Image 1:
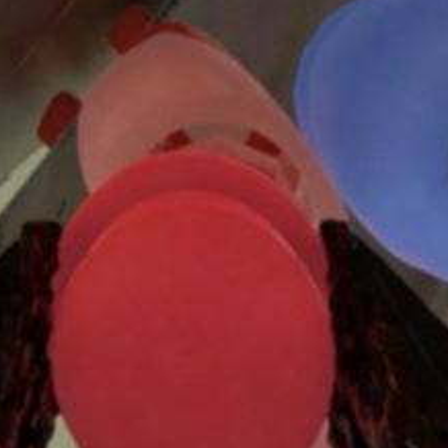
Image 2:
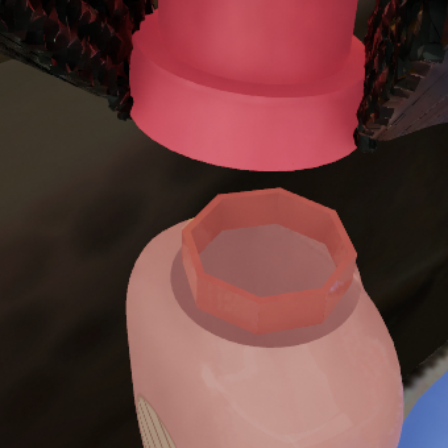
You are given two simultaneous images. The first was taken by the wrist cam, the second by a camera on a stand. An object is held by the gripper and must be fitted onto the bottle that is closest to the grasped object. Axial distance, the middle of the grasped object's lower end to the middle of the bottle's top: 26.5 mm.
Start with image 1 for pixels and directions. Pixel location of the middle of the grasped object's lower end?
(190, 290)
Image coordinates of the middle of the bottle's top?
(218, 232)
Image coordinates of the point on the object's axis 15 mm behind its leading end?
(191, 322)
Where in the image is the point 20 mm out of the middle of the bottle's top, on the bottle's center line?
(222, 274)
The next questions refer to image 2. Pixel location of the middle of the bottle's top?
(270, 241)
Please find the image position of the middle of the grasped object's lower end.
(250, 110)
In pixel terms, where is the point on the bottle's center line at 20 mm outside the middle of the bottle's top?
(277, 148)
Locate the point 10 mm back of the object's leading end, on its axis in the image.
(255, 48)
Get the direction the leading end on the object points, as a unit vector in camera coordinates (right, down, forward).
[-0.17, 0.77, 0.62]
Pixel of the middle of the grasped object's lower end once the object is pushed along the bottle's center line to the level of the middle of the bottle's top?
(244, 237)
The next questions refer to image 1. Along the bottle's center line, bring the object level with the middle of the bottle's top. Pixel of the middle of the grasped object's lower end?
(191, 231)
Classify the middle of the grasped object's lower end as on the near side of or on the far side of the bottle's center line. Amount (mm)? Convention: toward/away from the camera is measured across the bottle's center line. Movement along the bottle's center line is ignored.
Near side, 0.3 mm
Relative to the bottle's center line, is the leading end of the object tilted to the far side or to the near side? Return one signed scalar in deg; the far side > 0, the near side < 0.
7
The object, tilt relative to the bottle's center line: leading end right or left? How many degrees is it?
Left, 1 degree
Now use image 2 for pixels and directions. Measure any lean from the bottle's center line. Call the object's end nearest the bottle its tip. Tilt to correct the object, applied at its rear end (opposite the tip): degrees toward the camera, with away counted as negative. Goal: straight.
7°
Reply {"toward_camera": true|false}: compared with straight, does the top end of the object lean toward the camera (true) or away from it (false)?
{"toward_camera": false}
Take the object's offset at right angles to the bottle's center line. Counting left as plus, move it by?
-4.5 mm
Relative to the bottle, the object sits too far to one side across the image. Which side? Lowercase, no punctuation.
left
